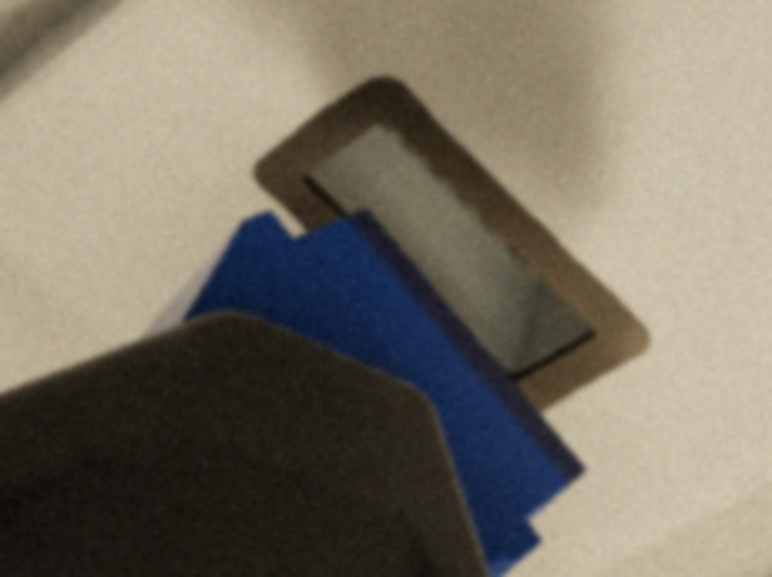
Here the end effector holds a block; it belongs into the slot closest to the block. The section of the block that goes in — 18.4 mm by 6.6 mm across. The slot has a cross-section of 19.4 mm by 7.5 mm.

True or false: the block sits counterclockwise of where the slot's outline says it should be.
True.
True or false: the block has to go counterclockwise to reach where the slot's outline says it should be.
False.
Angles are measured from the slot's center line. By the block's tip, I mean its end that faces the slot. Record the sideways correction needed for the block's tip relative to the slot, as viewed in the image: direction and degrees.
Left, 22°
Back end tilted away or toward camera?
toward
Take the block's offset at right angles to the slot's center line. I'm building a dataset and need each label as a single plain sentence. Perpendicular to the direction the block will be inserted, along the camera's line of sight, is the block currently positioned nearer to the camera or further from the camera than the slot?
It is positioned nearer to the camera.
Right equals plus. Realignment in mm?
-1 mm
